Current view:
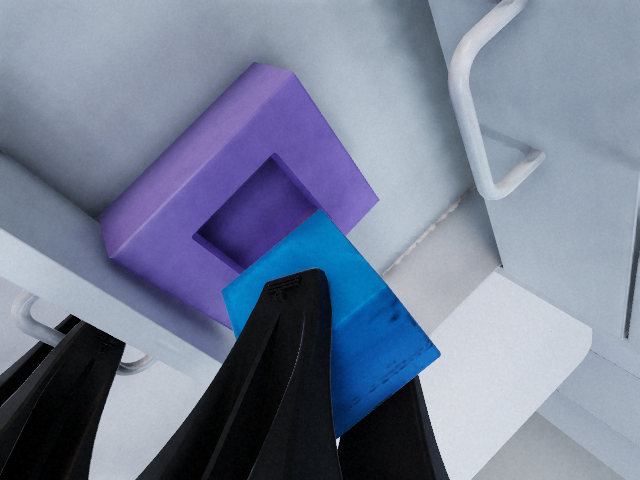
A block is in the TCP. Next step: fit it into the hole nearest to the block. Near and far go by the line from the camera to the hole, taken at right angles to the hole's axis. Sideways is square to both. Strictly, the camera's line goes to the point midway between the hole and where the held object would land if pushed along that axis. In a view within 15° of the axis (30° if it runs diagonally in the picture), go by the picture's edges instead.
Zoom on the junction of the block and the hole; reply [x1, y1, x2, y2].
[120, 130, 460, 470]
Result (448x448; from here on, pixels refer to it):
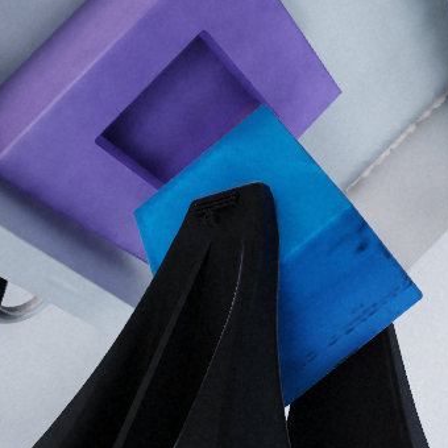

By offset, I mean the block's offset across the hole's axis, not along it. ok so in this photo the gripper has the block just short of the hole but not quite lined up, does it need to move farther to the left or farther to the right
farther to the right

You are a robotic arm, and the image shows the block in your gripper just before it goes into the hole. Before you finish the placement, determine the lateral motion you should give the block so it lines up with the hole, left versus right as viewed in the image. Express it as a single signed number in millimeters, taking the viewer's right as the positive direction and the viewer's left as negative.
+5.7 mm

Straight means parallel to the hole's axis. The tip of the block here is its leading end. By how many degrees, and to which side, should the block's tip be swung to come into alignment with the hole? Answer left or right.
9 degrees, left

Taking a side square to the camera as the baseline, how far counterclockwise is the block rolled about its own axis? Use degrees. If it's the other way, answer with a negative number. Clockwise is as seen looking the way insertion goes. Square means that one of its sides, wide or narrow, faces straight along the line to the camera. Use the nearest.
11

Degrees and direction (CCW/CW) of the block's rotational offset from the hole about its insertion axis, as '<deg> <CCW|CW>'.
2 CW

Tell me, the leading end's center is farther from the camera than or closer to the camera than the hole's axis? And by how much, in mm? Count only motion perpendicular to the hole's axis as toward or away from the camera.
5.3 mm farther
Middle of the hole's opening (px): [196, 128]
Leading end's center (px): [242, 200]
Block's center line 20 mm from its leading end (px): [268, 243]
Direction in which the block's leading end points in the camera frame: [-0.38, -0.51, 0.77]
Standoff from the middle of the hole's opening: 36.5 mm
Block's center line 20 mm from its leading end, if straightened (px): [277, 237]
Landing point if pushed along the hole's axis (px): [193, 148]
